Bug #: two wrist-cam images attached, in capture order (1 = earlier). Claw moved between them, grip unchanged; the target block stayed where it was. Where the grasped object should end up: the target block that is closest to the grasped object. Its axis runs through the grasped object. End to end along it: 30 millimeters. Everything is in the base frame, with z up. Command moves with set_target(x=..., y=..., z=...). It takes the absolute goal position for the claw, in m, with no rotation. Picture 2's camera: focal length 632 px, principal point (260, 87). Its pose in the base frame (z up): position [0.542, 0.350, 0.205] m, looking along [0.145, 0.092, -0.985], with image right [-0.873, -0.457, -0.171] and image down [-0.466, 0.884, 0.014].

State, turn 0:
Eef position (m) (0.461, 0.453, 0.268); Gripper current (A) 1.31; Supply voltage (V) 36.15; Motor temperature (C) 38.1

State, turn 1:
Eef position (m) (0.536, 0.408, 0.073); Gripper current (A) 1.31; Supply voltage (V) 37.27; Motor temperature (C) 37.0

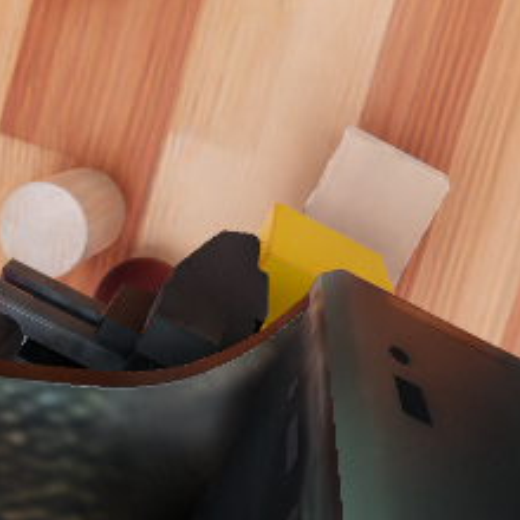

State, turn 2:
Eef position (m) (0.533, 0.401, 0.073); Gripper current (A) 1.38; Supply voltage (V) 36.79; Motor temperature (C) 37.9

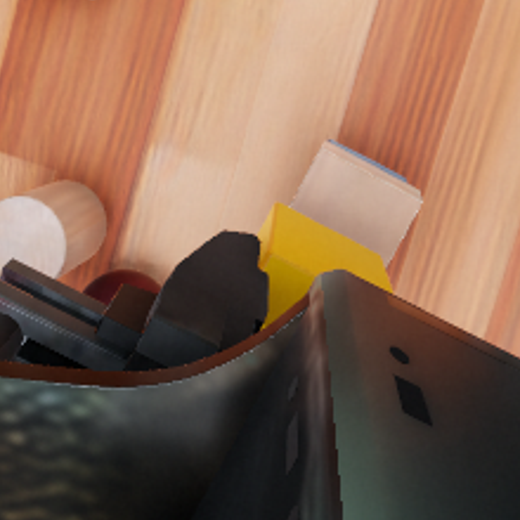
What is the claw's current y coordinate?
0.401 m
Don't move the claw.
set_target(x=0.533, y=0.401, z=0.073)
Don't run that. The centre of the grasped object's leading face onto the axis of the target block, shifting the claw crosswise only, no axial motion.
set_target(x=0.529, y=0.403, z=0.073)
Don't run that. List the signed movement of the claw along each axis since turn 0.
(0.072, -0.052, -0.195)
